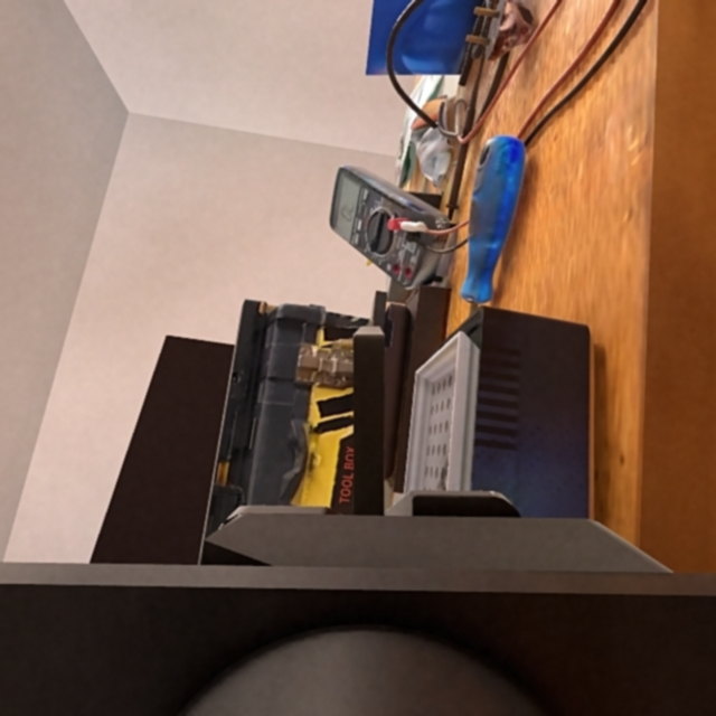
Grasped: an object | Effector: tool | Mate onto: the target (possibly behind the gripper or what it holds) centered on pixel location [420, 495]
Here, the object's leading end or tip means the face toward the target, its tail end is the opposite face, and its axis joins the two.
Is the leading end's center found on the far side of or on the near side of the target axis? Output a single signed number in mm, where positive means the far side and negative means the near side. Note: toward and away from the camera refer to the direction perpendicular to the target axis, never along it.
-4
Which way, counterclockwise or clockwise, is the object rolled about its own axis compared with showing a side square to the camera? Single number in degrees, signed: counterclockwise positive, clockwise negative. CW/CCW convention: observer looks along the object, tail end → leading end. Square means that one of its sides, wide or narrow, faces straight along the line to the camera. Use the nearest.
-23
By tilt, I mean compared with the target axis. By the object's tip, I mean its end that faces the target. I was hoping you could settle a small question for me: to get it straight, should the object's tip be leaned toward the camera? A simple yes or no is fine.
No
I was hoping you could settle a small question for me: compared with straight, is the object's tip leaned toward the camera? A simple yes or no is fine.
Yes
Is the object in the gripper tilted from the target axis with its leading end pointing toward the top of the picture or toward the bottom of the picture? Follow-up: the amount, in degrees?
7° up
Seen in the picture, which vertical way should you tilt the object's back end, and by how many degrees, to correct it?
Up, 7°
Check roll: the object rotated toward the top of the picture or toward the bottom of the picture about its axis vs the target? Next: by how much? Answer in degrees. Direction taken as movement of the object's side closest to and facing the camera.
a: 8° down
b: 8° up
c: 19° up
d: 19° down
d
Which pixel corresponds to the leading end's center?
(381, 490)
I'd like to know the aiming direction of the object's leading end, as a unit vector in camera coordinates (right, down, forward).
[1.00, 0.00, -0.03]
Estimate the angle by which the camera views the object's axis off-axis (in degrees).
89
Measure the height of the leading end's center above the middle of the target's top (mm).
18
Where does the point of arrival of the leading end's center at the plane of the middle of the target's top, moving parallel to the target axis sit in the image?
(422, 496)
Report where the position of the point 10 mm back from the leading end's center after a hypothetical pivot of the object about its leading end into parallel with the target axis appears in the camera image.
(358, 487)
